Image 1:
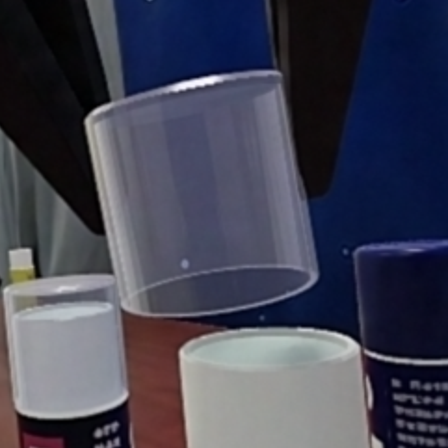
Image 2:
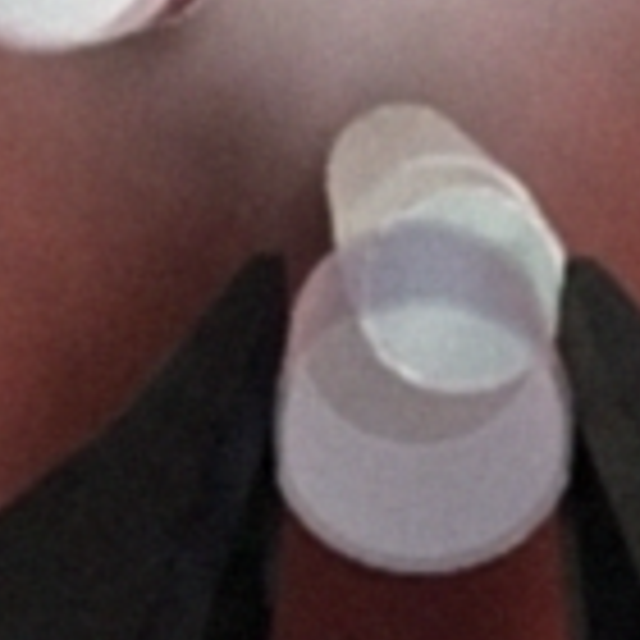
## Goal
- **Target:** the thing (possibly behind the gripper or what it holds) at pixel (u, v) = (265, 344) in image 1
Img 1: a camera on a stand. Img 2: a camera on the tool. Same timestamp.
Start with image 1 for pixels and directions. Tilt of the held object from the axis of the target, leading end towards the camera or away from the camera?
Away

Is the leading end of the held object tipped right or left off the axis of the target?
Right

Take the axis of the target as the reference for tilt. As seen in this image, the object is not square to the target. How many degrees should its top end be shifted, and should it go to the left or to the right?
4 degrees, to the right

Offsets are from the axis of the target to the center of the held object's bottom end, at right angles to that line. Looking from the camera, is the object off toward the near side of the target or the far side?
Near side

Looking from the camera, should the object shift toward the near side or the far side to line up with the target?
Far side

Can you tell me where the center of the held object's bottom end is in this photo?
(215, 288)

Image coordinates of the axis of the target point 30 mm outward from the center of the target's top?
(243, 117)

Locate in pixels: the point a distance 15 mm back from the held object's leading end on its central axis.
(195, 173)

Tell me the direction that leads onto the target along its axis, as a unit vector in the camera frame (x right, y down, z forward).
[0.10, 1.00, 0.01]

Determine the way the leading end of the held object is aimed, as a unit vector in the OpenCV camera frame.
[0.19, 0.98, 0.08]

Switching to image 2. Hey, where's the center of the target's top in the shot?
(464, 292)

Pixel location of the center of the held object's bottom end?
(419, 339)

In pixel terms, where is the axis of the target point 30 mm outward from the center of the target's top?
(507, 371)

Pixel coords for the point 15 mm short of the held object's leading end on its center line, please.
(421, 398)

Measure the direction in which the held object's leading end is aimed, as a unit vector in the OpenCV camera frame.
[0.02, -0.10, 1.00]

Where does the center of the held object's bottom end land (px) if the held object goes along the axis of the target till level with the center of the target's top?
(412, 319)

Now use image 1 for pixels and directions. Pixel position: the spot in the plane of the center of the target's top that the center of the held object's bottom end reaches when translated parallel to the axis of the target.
(221, 351)

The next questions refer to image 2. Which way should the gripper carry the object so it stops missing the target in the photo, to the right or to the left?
It should carry it to the right.

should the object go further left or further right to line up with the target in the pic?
further right

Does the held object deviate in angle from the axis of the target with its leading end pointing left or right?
Right

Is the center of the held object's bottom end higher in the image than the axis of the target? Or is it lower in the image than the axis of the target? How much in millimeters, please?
Lower, 3 mm

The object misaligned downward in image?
Yes
